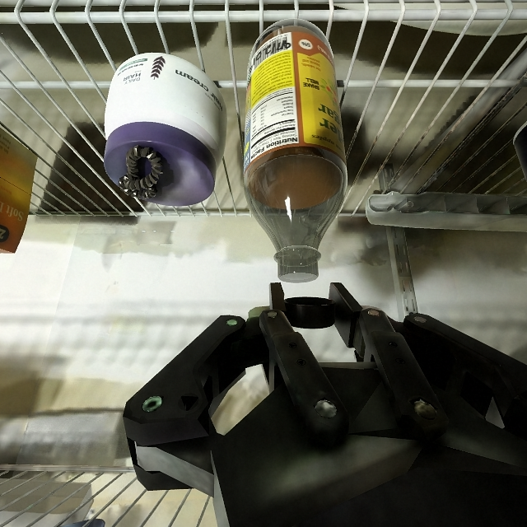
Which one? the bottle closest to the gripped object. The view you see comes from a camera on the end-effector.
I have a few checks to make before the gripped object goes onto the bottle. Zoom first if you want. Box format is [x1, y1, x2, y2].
[230, 230, 340, 340]
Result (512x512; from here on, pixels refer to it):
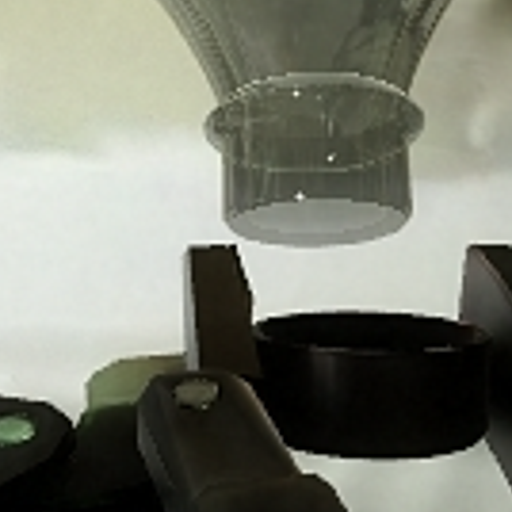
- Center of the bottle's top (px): (315, 225)
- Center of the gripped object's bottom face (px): (366, 329)
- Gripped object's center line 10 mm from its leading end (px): (366, 408)
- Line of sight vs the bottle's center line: 74°
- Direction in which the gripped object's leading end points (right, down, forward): [0.00, -1.00, -0.04]
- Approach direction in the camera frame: [0.02, -0.95, 0.33]
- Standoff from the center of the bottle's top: 13.9 mm
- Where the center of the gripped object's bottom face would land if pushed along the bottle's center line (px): (362, 223)
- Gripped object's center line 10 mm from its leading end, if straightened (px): (369, 410)
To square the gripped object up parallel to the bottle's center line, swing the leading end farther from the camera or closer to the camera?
Farther
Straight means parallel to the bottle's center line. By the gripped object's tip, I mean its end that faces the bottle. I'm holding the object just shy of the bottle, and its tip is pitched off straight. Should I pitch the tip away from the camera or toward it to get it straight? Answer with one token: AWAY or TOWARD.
AWAY
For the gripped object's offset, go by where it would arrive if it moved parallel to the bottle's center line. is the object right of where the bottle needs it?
yes
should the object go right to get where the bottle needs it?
no
